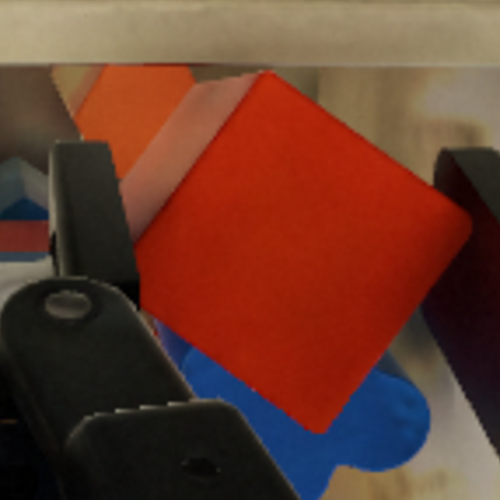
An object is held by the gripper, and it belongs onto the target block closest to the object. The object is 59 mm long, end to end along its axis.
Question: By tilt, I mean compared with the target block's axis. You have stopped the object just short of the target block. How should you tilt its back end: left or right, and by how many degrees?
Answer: Right, 2°
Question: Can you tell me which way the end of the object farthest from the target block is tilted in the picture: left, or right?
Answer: Left
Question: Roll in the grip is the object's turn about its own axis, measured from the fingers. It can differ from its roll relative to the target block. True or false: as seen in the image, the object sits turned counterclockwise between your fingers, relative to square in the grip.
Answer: False
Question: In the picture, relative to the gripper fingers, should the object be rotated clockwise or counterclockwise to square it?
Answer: It should be rotated counterclockwise.
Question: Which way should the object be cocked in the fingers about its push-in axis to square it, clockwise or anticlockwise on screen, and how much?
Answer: anticlockwise, 35°
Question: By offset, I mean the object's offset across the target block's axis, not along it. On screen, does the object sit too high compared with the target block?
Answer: No
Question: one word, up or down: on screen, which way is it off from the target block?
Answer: down
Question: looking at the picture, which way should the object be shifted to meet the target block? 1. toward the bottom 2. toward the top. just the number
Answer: 2
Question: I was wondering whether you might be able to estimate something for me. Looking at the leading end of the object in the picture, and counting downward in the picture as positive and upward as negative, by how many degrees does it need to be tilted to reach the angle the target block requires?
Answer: -11°
